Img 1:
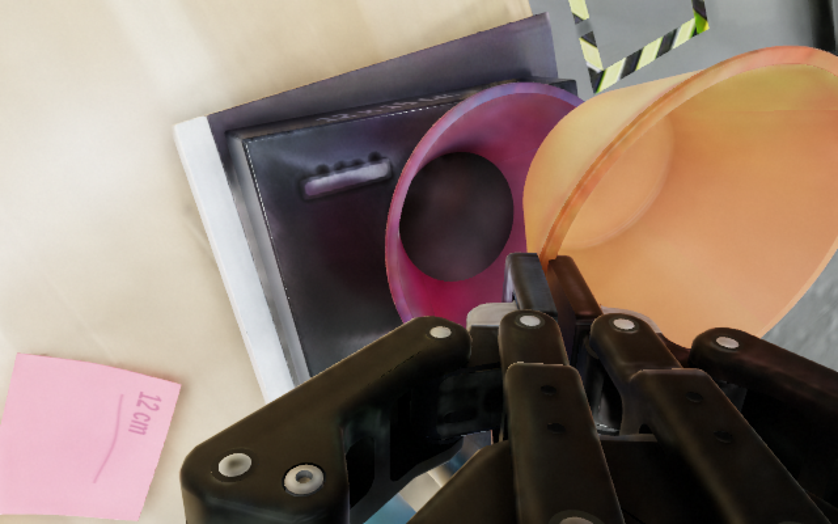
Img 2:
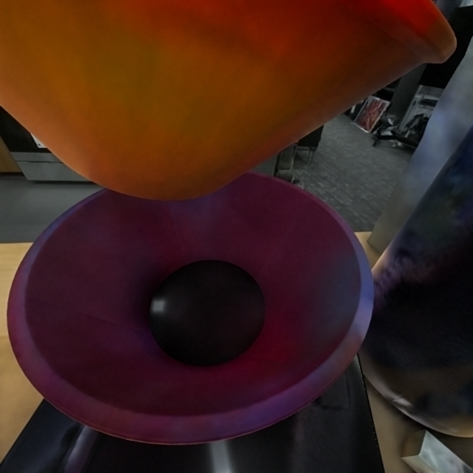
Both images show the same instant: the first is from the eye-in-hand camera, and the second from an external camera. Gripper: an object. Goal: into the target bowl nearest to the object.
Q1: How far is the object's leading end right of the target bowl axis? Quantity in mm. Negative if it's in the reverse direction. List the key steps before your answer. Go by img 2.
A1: Leading end at (153, 142), target bowl at (207, 231)
Gap along the axis ≈ 25.8 mm
Pushed straight in, it lands at (165, 200)
Its miss has a component of 36.7 px left
Scale that way ≈ 2.4 px/mm
Offset = 36.7 / 2.4 = 15.3 mm
=> -15.3
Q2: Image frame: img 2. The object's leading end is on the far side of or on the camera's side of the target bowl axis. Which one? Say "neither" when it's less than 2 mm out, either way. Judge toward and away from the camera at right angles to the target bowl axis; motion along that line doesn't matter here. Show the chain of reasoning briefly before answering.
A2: Img 2: leading end at (153, 142), target bowl at (207, 231)
Img 1: leading end at (597, 173), target bowl at (523, 237)
Let g be the gap along the axis, d the offset away from img 2's camera, and s the offset to the right in img 2
s ≈ -15.2 mm
In img 2 it looks 35.1 mm out along the axis: 0.76 g + 0.64 d + 0.08 s = 35.1
In img 1 it looks -29.7 mm across the axis (down is positive): -0.78 d + 0.63 s = -29.7
Solving: g = 26.1 mm, d = 25.8 mm
=> Far side
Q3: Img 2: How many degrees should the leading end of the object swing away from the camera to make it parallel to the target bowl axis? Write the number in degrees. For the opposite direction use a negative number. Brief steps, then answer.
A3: If it were straight, the object would be seen about 72° from end-on
It's seen about 57° from end-on
Its back end leans 72 - 57 = 15° towards the camera, so its leading end points away from the camera
=> -15
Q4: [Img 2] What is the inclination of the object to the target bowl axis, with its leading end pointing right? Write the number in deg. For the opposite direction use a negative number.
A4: -15
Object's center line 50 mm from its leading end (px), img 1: (694, 243)
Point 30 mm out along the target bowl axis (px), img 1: (573, 251)
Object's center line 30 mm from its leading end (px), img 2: (161, 47)
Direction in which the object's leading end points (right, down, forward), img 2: [-0.36, 0.57, 0.74]
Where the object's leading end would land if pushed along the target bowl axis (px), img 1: (552, 169)
